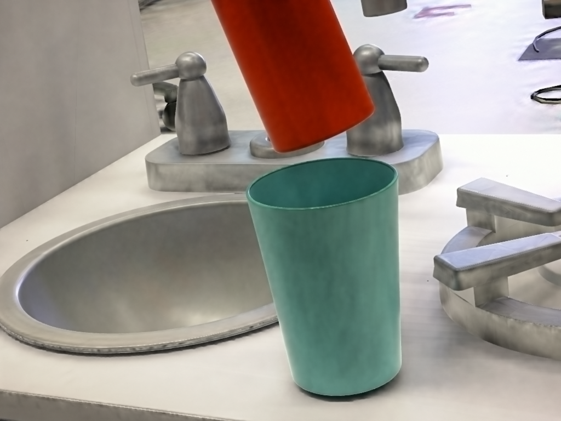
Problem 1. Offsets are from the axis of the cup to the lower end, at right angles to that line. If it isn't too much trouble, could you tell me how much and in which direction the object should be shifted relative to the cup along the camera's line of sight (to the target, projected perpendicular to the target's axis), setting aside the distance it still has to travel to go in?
9.9 mm toward the camera
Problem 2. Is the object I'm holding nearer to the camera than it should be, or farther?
It's farther than it should be.
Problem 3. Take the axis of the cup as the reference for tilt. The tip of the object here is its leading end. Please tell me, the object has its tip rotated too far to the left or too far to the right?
Too far to the right.
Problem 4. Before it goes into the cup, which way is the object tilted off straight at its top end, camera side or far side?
Far side
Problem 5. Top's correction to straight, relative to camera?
7° toward the camera.
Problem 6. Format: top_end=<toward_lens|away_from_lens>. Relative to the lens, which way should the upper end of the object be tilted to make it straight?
top_end=toward_lens
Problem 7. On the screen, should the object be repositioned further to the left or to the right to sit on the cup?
It should be repositioned further to the left.
